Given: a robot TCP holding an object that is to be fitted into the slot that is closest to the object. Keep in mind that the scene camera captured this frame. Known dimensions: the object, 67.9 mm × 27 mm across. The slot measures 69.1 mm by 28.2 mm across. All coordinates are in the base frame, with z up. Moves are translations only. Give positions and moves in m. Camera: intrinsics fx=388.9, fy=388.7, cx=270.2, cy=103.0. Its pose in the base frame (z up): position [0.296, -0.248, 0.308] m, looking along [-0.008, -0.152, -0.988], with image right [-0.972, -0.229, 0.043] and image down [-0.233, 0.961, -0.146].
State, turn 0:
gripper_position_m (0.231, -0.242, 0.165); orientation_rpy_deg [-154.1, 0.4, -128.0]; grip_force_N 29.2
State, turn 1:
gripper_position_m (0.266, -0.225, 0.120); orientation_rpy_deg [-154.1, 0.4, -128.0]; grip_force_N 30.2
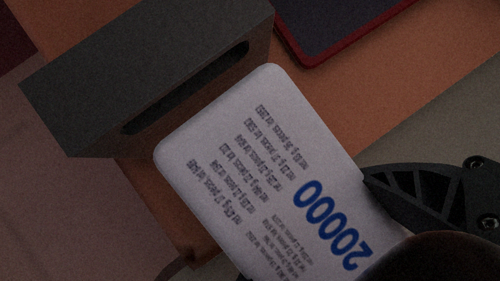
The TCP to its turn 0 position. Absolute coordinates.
(0.231, -0.242, 0.165)
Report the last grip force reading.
30.2 N
